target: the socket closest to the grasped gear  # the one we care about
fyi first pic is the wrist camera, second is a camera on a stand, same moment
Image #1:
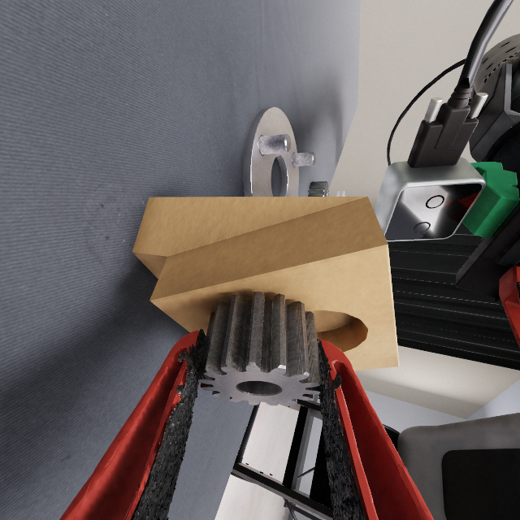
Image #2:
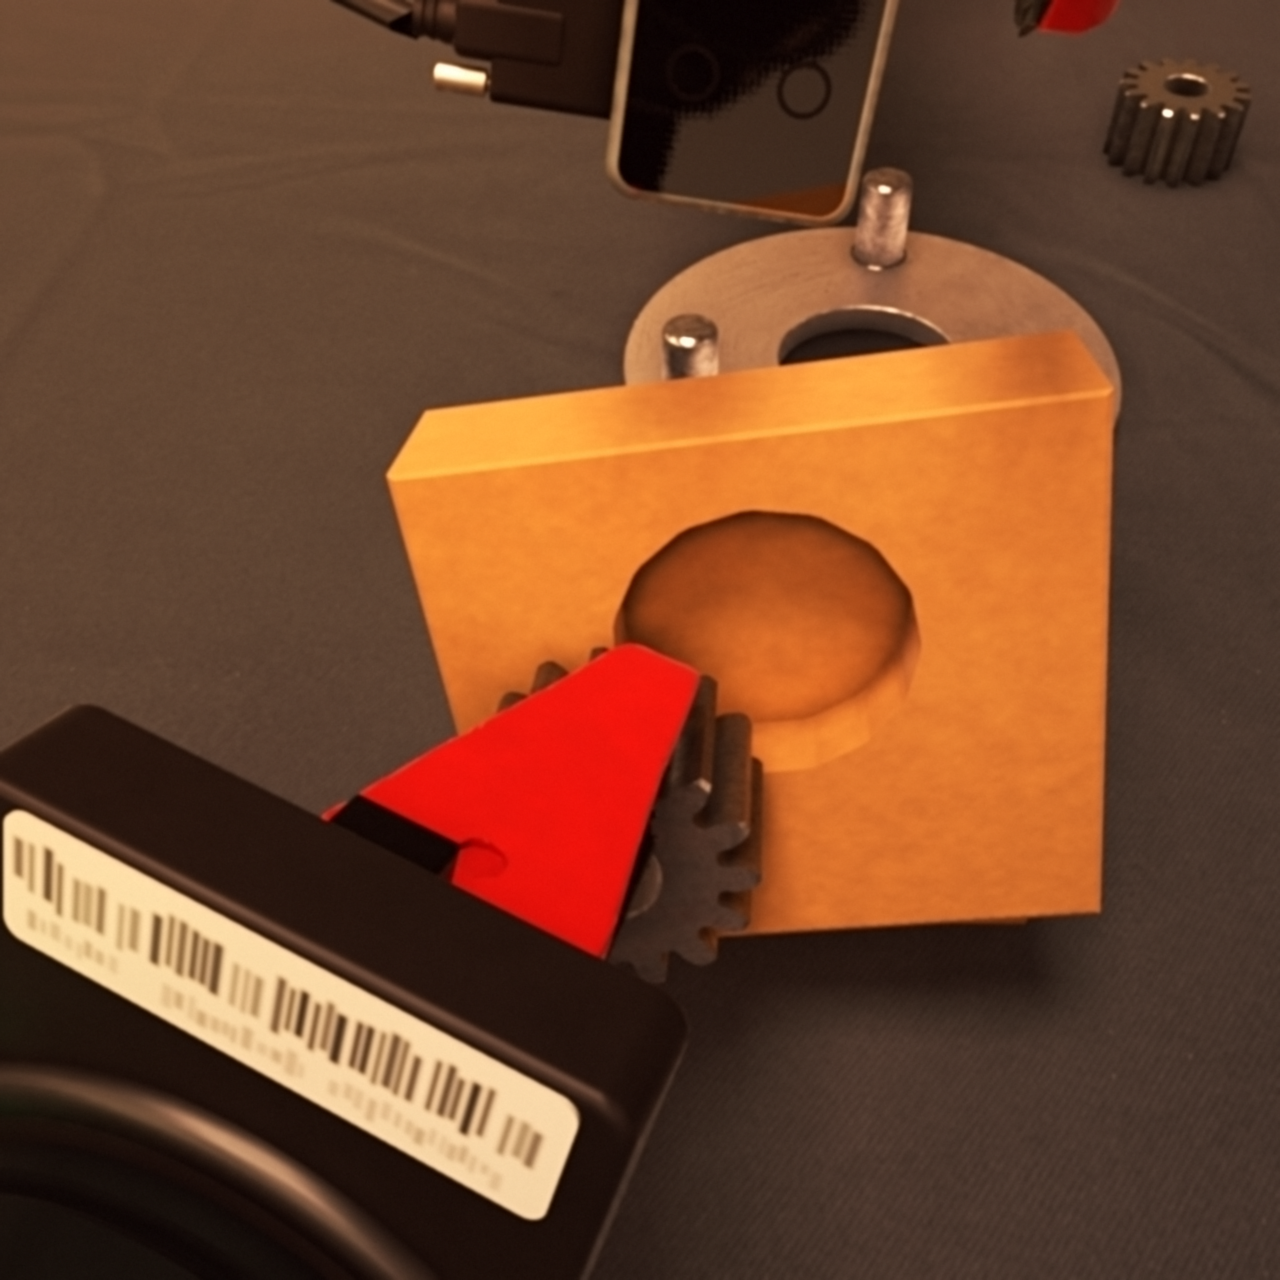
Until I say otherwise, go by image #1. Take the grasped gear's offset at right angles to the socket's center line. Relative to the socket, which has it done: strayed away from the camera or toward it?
toward

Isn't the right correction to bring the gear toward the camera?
No

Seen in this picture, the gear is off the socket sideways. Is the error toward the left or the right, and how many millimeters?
Toward the left, 23 mm
